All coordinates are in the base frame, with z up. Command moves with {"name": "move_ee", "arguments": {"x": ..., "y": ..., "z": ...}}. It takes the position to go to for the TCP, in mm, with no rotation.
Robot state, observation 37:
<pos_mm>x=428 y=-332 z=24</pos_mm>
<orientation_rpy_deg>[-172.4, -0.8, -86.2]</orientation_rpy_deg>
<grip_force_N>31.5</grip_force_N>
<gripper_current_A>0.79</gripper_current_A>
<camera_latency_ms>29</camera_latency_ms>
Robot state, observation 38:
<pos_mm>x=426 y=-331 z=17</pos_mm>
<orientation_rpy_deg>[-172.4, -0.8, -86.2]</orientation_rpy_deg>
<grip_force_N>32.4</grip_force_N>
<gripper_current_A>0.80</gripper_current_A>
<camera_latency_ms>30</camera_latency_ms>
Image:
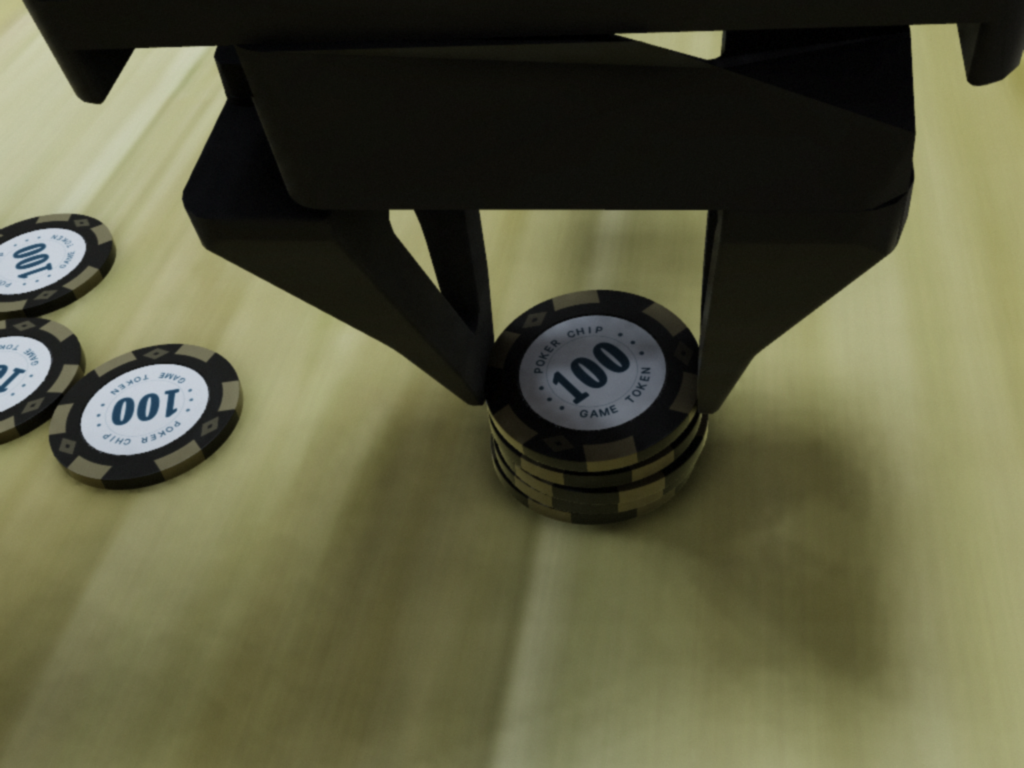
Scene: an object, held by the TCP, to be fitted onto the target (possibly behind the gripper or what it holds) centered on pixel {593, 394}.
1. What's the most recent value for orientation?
[-172.4, -0.8, -86.2]

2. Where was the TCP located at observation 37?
x=428 y=-332 z=24

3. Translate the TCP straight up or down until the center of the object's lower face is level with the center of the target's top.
{"name": "move_ee", "arguments": {"x": 426, "y": -331, "z": 13}}

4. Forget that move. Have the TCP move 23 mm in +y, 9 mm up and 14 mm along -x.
{"name": "move_ee", "arguments": {"x": 412, "y": -308, "z": 26}}
